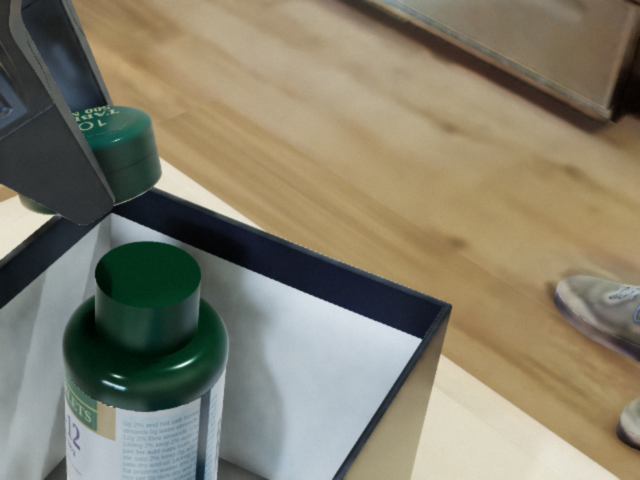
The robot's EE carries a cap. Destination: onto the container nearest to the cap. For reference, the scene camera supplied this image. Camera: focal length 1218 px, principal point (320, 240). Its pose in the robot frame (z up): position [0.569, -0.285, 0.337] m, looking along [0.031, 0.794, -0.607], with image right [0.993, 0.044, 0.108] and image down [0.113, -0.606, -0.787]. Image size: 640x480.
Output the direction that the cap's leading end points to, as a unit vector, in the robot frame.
[0.26, -0.24, -0.93]
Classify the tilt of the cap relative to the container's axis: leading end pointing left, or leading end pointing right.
Right
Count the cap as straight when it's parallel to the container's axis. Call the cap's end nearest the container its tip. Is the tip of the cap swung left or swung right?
It's swung right.
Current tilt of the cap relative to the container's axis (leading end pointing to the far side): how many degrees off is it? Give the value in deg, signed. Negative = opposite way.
-17
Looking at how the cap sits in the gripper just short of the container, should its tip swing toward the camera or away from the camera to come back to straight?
Its tip should swing 17° away from the camera.
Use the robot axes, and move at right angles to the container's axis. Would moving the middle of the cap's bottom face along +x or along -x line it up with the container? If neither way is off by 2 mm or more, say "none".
+x
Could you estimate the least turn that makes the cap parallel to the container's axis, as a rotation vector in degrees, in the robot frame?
[14, 15, 0]
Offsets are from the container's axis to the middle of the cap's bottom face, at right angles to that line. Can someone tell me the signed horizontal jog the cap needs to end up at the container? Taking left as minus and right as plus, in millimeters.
+16.1 mm
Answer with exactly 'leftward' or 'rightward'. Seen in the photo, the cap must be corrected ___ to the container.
rightward
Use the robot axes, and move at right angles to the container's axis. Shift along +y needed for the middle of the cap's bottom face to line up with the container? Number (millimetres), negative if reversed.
2.5
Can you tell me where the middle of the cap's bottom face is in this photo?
(92, 188)
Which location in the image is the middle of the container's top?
(148, 273)
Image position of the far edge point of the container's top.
(147, 240)
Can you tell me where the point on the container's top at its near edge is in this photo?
(148, 308)
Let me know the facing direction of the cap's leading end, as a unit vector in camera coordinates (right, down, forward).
[0.15, 0.91, 0.39]
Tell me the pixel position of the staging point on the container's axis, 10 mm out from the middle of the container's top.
(149, 246)
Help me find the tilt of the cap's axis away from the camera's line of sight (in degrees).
72°
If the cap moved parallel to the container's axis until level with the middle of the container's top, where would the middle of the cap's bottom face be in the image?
(92, 272)
